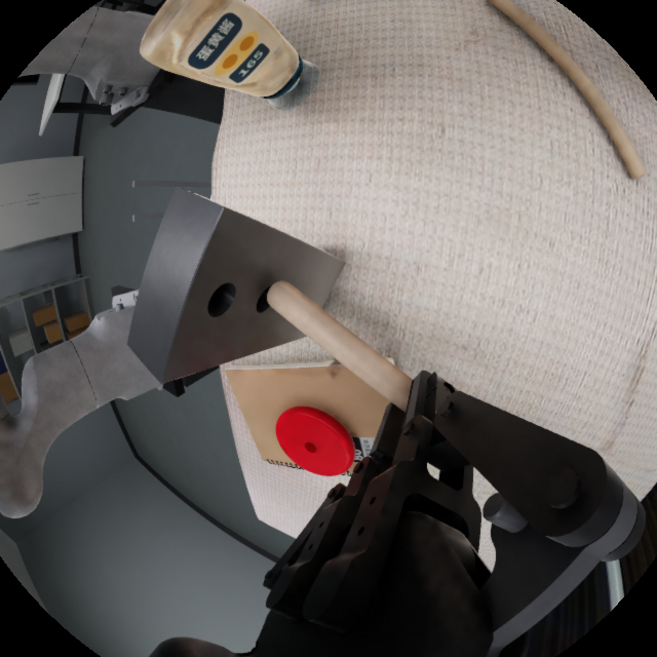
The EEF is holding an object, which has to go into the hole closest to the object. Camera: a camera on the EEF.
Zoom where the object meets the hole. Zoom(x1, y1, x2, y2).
zoom(230, 230, 360, 360)
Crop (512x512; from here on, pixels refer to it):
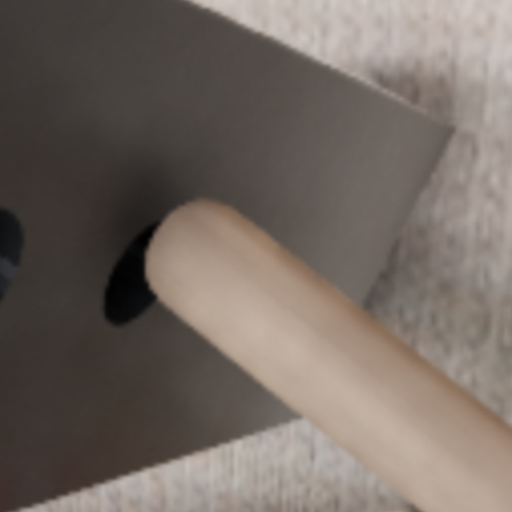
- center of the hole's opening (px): [143, 272]
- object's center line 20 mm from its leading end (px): [288, 323]
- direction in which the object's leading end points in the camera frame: [-0.79, -0.60, 0.14]
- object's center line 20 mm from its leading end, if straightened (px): [293, 309]
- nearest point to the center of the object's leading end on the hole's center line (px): [160, 284]
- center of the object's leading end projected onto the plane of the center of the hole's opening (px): [151, 221]
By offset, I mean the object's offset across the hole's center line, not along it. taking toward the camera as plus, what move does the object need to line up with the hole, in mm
-5.9 mm
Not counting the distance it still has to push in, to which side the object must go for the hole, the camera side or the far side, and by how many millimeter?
To the far side, 5.9 mm.
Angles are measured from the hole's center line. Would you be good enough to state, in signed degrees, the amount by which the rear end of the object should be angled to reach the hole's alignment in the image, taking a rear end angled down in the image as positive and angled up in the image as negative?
-5°
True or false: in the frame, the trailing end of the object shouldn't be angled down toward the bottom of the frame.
True
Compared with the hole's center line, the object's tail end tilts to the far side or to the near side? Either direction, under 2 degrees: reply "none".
far side
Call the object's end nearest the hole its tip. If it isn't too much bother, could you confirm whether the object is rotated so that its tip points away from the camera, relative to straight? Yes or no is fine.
No
